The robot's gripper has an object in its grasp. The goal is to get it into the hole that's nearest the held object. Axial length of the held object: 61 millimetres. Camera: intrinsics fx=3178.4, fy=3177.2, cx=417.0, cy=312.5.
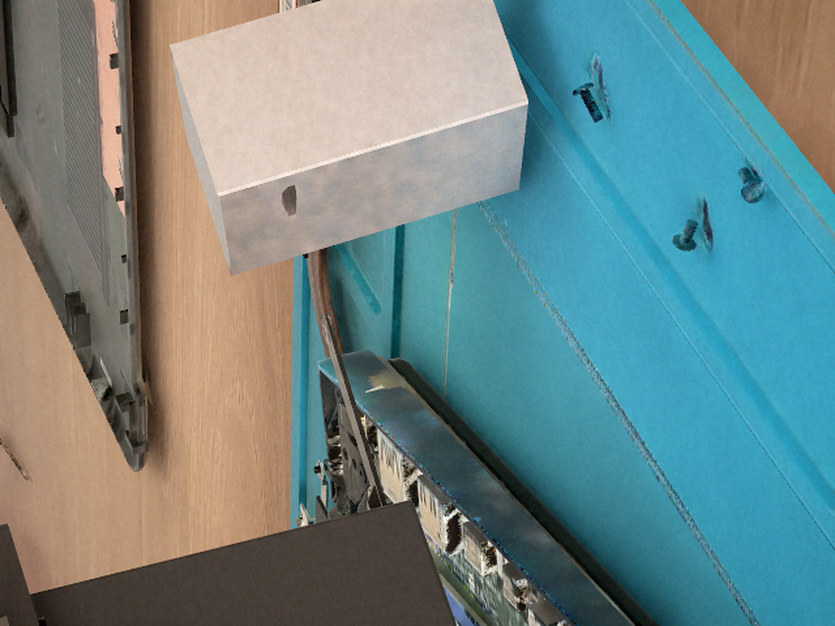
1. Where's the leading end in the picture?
(326, 327)
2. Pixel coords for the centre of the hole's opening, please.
(289, 201)
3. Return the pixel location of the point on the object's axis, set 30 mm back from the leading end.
(371, 481)
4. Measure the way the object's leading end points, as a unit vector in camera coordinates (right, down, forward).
[-0.27, -0.89, 0.36]
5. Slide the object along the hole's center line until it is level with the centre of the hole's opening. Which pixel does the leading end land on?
(284, 199)
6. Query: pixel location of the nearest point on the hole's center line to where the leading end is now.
(331, 328)
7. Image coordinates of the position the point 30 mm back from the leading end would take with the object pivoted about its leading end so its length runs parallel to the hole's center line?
(377, 483)
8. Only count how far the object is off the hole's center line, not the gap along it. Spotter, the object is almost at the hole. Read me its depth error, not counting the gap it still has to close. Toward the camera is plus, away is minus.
+1.8 mm
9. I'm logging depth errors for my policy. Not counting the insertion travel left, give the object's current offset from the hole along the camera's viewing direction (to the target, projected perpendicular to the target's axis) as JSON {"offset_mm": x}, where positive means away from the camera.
{"offset_mm": -1.8}
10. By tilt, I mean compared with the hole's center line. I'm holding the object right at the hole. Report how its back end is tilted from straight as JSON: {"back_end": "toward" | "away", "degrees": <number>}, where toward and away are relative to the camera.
{"back_end": "toward", "degrees": 5}
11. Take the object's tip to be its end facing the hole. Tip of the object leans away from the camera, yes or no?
Yes
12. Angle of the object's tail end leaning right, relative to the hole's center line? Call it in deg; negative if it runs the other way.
-1
